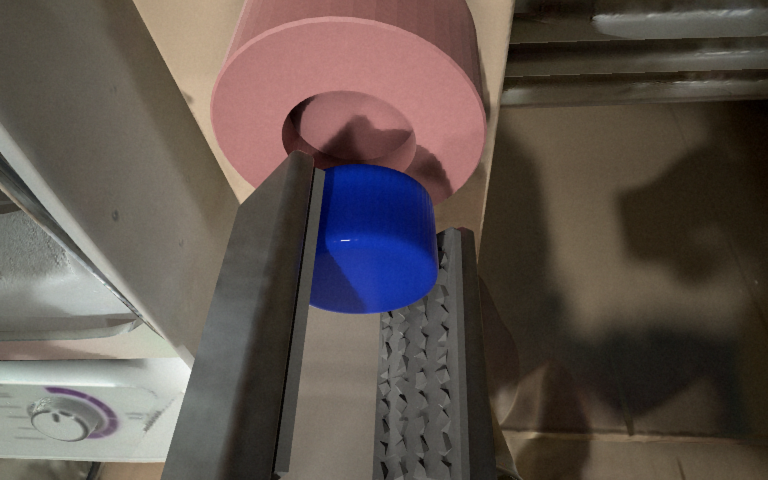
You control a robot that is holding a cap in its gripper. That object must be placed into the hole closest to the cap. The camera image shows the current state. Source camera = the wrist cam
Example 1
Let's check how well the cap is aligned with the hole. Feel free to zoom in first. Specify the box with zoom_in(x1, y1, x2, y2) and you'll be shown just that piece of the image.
zoom_in(160, 0, 540, 380)
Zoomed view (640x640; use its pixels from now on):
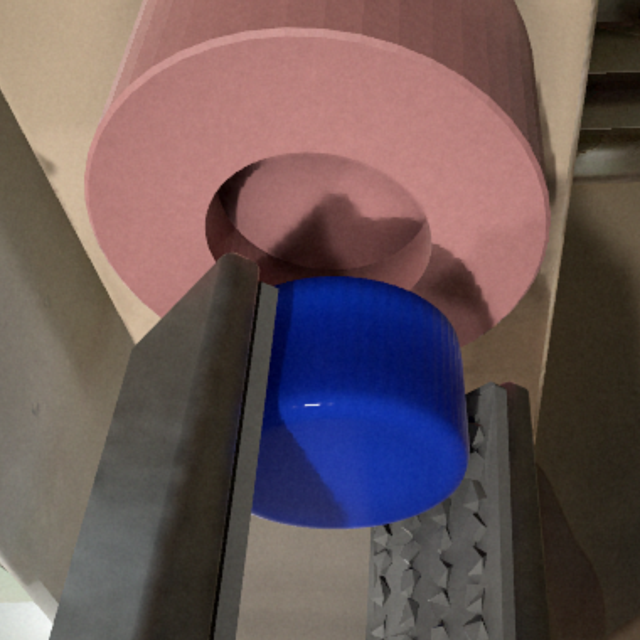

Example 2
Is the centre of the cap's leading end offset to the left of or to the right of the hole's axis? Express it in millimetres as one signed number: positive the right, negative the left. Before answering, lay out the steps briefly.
Leading end at x=336, y=360, hole at x=318, y=244
Gap along the axis ≈ 21.2 mm
Pushed straight in, it lands at x=347, y=240
Its miss has a component of 27.7 px to the right
Scale that way ≈ 7.08 px/mm
Offset = 27.7 / 7.08 = 3.9 mm
=> 3.9

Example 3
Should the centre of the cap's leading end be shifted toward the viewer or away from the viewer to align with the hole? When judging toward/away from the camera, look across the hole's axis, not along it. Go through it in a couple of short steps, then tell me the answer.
Leading end at x=336, y=360, hole at x=318, y=244
Gap along the axis ≈ 21.2 mm
Pushed straight in, it lands at x=347, y=240
Its miss has a component of 6.7 px toward the viewer
Scale that way ≈ 5.07 px/mm
Offset = 6.7 / 5.07 = 1.3 mm
=> away

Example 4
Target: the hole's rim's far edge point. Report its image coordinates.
x=313, y=316

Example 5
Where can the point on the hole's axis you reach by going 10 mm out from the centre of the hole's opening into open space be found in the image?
x=312, y=297

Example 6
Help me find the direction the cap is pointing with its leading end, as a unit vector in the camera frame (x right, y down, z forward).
[-0.03, -0.83, 0.55]
